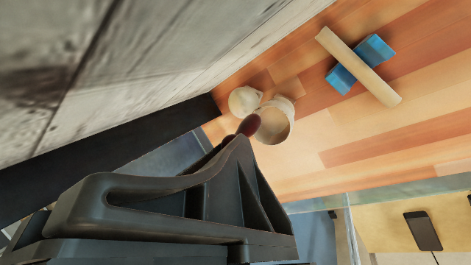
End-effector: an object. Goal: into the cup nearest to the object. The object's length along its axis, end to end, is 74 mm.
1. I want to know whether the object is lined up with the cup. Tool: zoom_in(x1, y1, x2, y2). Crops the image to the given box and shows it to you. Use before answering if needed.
zoom_in(180, 40, 300, 160)
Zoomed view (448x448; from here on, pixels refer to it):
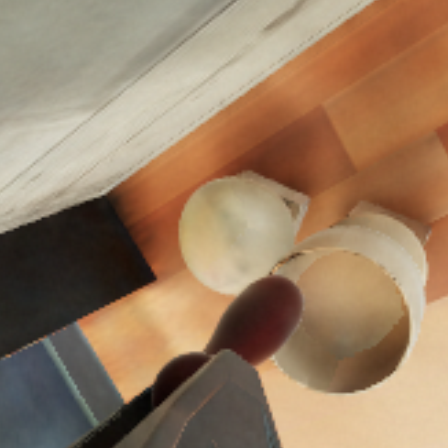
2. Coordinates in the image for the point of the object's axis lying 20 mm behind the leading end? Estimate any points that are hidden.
(256, 325)
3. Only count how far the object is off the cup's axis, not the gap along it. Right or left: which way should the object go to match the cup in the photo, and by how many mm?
Right, 16.3 mm
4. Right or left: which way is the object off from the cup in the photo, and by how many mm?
Left, 16.3 mm
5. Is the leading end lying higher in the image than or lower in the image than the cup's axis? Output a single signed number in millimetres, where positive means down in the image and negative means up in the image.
-5.1
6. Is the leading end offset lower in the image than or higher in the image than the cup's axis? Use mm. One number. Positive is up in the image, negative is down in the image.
+5.1
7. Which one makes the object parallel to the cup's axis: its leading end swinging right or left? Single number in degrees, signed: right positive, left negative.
+1
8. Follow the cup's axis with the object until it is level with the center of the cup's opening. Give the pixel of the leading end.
(278, 300)
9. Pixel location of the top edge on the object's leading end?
(278, 273)
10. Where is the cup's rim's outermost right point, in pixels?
(409, 336)
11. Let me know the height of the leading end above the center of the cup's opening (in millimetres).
1.0
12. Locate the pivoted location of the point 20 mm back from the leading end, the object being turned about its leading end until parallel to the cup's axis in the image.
(254, 325)
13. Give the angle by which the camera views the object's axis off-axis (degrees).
25
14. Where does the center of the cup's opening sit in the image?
(330, 324)
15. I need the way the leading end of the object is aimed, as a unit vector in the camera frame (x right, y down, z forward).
[0.37, -0.37, 0.85]
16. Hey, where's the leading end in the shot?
(277, 301)
